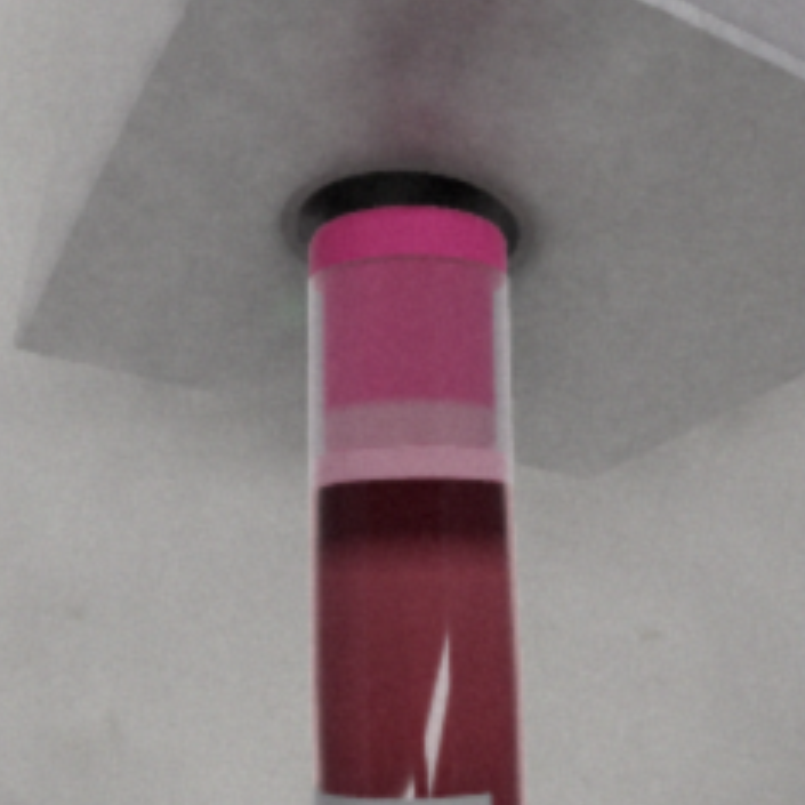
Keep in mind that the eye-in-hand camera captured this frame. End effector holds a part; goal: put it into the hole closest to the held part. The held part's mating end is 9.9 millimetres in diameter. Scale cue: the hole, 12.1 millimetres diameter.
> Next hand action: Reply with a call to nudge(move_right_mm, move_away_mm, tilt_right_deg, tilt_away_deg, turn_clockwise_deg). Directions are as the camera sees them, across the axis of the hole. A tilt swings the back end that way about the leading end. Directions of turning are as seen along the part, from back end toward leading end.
nudge(0.0, 4.4, -4, -14, 0)
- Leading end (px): (407, 232)
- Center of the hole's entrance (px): (407, 232)
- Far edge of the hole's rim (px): (403, 286)
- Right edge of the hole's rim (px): (518, 241)
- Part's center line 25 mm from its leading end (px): (418, 741)
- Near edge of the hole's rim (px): (411, 170)
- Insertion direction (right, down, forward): [0.01, -0.95, 0.31]
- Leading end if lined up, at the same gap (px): (404, 274)
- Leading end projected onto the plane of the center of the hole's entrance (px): (410, 189)
